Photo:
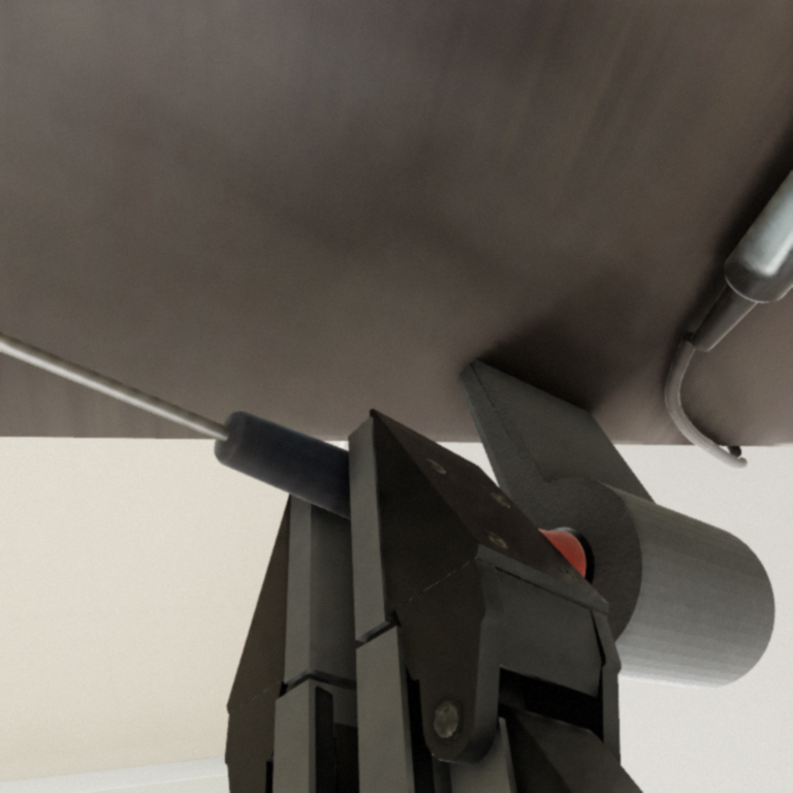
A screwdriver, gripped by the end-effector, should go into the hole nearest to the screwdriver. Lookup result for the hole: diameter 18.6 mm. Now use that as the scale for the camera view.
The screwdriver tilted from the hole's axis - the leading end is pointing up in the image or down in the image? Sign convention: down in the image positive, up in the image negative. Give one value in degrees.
5.2

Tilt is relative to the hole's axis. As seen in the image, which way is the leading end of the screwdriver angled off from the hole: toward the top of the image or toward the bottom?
bottom

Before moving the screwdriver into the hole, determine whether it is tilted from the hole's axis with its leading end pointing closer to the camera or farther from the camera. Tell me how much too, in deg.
0.3° farther

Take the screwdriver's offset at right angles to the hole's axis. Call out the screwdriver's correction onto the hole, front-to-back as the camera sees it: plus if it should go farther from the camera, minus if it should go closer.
+5.5 mm

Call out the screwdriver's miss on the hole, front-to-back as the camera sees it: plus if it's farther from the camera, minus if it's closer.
-5.5 mm

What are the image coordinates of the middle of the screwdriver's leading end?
(555,569)

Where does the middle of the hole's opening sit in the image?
(560,568)

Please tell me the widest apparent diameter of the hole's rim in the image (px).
84

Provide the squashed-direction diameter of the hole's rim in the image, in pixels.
65

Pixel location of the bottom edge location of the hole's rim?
(551,610)

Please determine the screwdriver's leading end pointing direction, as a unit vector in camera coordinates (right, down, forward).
[0.75, 0.39, 0.54]

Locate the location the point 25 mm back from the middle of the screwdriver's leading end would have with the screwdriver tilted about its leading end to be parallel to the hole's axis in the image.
(471,547)

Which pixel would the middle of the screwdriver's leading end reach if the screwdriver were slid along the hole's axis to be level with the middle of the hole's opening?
(579,575)
